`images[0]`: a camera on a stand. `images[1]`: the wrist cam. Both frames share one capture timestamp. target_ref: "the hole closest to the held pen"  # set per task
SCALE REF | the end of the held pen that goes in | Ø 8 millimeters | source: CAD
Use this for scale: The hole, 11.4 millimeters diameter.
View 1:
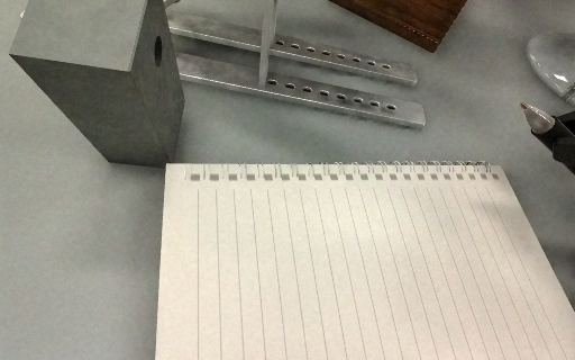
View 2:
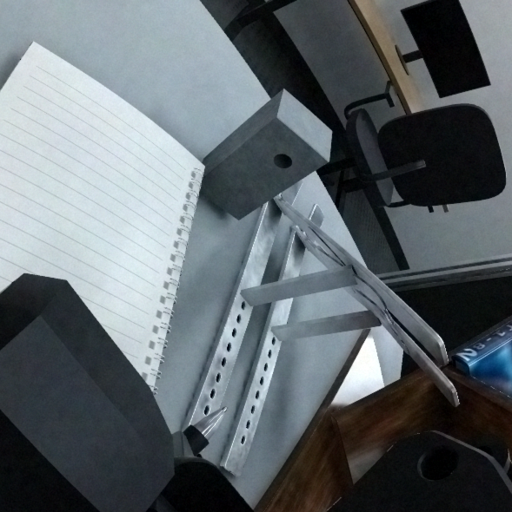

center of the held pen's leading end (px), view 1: [521, 103]
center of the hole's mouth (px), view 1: [158, 51]
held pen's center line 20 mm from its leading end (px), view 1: [548, 129]
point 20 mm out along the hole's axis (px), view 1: [212, 60]
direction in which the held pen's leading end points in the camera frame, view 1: [-0.80, -0.55, -0.26]
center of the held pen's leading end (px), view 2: [227, 406]
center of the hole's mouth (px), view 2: [282, 161]
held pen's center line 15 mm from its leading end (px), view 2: [202, 431]
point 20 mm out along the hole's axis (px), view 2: [277, 182]
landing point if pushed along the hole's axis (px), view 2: [286, 163]
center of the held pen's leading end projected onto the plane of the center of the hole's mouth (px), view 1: [159, 45]
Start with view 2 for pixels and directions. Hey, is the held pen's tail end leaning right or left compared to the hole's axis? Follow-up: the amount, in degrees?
left, 28°
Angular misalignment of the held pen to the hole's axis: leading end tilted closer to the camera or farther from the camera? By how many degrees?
closer, 1°
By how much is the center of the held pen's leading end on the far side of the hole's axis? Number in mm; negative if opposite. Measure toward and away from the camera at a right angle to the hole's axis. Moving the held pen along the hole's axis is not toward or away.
0.8
